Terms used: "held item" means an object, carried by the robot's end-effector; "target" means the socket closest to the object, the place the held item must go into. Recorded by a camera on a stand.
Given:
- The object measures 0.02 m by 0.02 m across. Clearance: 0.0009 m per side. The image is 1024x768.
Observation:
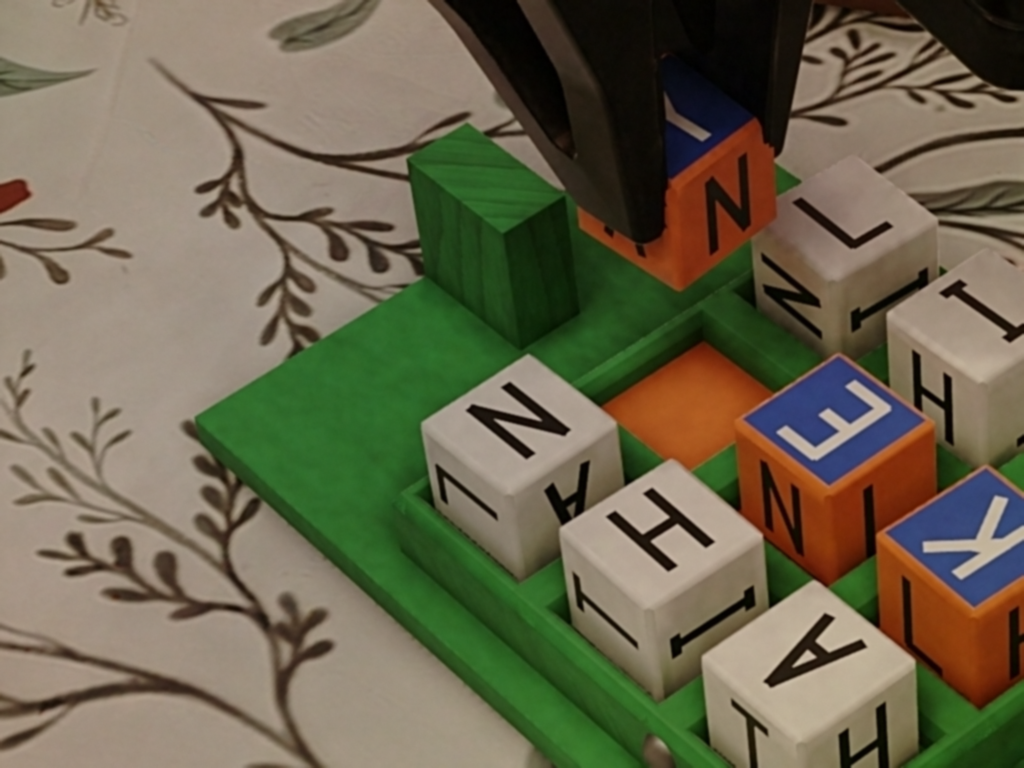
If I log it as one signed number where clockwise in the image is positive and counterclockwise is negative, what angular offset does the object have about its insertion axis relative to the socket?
-5.3°
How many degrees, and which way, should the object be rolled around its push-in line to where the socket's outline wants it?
5.3° clockwise.
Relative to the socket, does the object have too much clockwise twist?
No.
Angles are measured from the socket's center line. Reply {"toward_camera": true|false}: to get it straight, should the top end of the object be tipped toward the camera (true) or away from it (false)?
{"toward_camera": false}
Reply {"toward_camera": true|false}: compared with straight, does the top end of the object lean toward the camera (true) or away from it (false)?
{"toward_camera": true}
